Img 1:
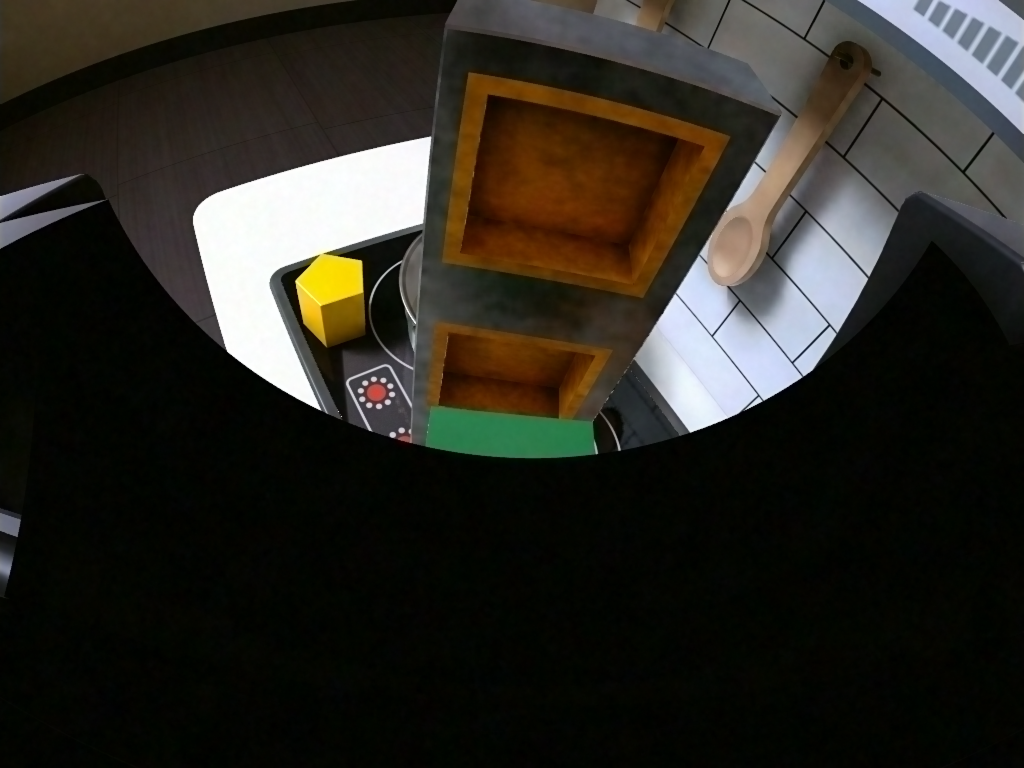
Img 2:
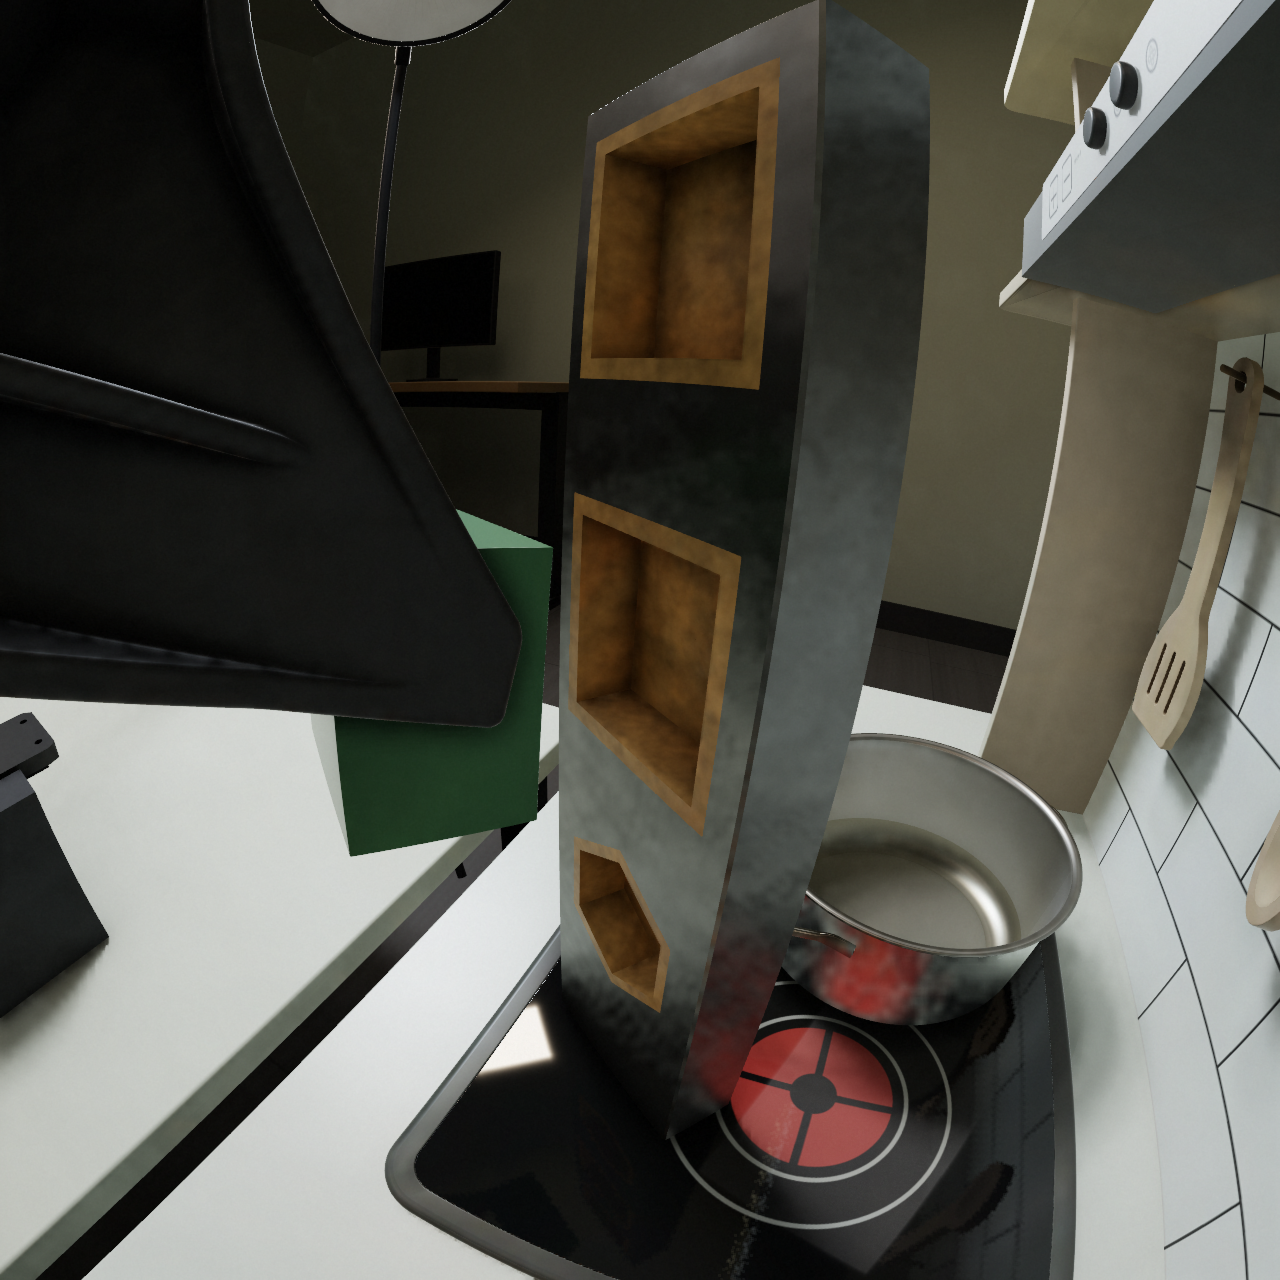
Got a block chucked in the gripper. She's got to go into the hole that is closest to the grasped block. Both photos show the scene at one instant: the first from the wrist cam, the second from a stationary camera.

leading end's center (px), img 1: (504,454)
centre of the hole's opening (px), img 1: (510,382)
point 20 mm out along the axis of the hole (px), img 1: (505,444)
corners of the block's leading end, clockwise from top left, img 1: (431,406), (593,421), (561,490), (431,479)
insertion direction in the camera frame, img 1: [0.06, -0.84, 0.54]
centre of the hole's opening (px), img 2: (633,651)
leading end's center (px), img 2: (489,648)
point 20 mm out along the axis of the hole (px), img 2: (523,673)
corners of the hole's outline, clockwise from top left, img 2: (582,514), (720,575), (691,807), (576,701)
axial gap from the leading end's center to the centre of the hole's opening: 25.2 mm
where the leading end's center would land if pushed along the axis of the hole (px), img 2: (632,623)
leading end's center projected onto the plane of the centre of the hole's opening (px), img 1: (509,373)
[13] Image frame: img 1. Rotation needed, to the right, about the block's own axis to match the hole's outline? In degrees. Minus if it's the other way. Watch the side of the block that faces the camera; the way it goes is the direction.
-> 4
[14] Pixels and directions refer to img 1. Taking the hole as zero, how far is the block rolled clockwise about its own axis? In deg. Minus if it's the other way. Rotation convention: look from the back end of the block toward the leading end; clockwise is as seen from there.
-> -4
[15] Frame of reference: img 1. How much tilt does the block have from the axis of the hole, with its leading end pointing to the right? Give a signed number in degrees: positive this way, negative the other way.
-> -1
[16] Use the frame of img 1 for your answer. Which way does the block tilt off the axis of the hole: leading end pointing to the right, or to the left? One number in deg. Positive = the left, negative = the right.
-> 1
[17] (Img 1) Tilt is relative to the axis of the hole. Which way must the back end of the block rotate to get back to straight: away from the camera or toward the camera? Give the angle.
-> Away from the camera, 5°
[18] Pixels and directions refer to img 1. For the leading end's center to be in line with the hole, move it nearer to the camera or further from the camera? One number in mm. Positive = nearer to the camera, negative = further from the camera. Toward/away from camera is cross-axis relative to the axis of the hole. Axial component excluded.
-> -4.9
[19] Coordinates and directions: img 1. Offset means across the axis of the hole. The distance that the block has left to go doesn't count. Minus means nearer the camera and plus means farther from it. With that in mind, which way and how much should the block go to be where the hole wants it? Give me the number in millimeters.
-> +4.9 mm
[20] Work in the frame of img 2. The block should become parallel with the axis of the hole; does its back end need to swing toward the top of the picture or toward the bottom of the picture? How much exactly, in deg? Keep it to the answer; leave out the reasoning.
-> 5° down
